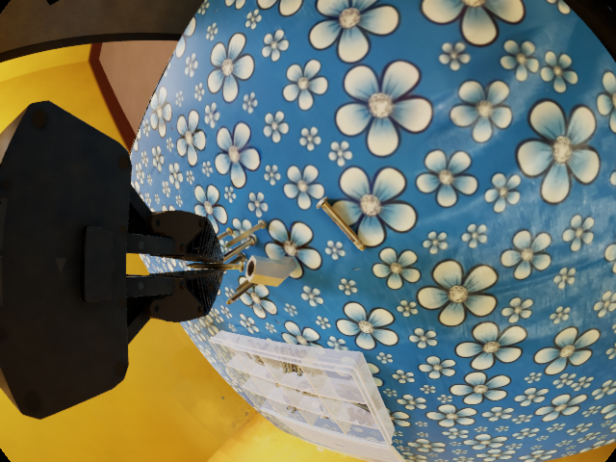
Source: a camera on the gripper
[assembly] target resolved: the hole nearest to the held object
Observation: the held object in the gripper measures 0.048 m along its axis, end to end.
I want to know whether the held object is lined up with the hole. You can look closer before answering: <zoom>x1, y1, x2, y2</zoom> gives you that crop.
<zoom>170, 240, 270, 340</zoom>
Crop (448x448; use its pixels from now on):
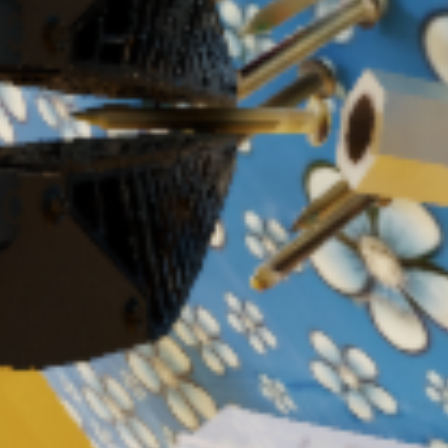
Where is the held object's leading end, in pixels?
x=327, y=121
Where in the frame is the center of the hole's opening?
x=359, y=128
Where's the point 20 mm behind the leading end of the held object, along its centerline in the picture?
x=223, y=119
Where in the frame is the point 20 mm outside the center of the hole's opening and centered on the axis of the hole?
x=261, y=110
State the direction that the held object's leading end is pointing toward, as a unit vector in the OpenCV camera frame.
[0.83, 0.07, 0.55]
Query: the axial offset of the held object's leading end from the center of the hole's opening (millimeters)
7.8
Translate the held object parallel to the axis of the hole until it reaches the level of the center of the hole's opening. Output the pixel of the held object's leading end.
x=365, y=128
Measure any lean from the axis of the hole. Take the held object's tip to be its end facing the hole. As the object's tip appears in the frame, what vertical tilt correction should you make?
Tip tilted down
